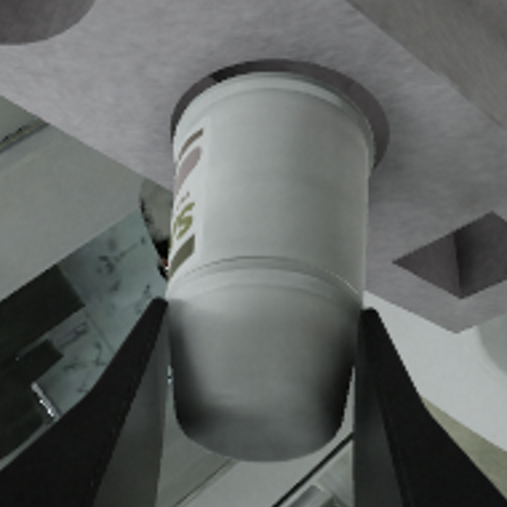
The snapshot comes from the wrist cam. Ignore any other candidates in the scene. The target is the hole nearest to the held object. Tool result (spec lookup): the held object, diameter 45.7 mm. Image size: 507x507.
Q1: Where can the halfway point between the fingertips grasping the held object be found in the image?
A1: [269, 331]

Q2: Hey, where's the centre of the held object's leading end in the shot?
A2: [274, 150]

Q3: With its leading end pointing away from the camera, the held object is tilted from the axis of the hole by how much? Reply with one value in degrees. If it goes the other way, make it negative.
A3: 7

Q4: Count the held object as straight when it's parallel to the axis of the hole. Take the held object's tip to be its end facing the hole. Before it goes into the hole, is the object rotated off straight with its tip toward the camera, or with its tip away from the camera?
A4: It's rotated with its tip away from the camera.

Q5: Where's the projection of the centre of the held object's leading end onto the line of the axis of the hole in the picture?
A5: [279, 150]

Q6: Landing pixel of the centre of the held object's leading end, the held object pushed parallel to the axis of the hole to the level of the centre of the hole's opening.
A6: [274, 139]

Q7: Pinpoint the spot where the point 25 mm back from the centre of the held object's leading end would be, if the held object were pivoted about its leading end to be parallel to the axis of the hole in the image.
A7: [269, 242]

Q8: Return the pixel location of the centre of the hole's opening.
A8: [279, 139]

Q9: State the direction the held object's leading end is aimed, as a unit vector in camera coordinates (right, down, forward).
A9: [0.02, -0.63, 0.78]

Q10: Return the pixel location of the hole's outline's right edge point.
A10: [388, 143]
